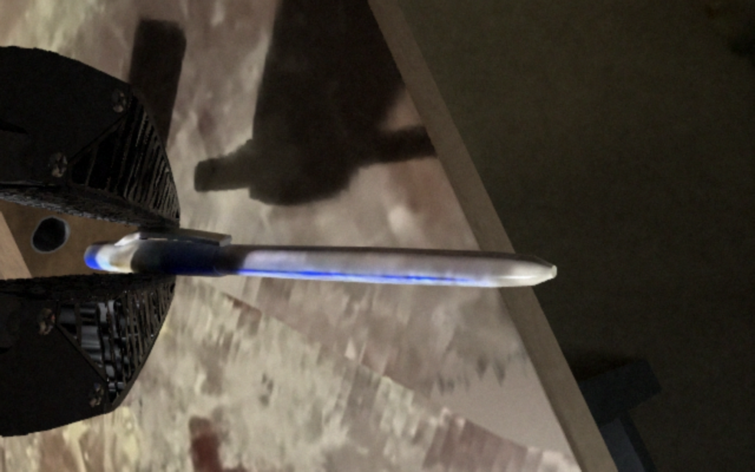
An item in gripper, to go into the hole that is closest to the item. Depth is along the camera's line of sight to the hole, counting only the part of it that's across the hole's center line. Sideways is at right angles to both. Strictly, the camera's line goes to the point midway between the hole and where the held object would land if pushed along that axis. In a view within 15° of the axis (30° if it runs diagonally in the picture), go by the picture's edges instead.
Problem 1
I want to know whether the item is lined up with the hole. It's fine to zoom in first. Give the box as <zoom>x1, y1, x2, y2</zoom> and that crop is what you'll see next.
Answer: <zoom>0, 160, 210, 370</zoom>
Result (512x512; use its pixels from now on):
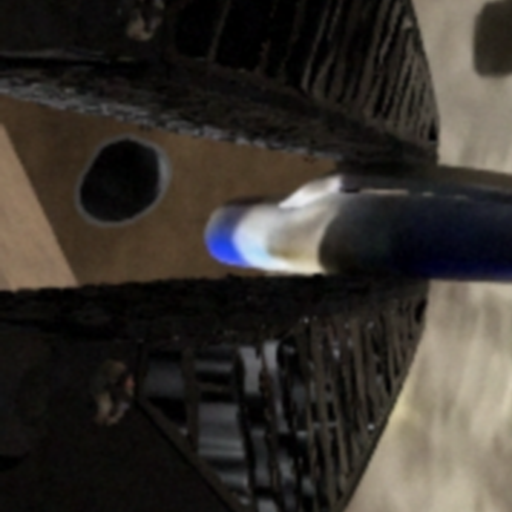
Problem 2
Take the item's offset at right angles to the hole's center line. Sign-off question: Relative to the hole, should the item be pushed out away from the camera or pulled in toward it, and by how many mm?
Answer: In toward the camera, 2.8 mm
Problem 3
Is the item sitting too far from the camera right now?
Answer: Yes
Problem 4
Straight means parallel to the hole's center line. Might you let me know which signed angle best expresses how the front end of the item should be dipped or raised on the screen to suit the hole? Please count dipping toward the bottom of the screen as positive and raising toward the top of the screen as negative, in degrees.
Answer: -13°
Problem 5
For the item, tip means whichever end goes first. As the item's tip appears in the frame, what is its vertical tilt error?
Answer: Tip tilted down
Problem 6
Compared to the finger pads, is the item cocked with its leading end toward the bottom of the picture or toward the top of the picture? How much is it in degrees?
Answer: 1° down
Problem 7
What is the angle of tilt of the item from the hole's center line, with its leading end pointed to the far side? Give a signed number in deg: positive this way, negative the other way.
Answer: +11
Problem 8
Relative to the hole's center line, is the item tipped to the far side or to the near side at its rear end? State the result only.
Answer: near side
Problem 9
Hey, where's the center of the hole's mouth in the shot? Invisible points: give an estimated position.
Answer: [123, 183]
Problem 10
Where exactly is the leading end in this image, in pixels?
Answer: [231, 229]
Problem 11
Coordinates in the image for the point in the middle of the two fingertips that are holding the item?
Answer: [396, 221]
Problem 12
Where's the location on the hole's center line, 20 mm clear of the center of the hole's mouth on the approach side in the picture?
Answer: [216, 229]
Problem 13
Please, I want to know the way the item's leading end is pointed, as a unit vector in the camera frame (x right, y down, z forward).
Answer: [-0.79, -0.01, 0.61]
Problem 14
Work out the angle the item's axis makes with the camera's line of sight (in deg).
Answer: 31
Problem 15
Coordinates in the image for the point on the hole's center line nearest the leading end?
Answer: [211, 227]
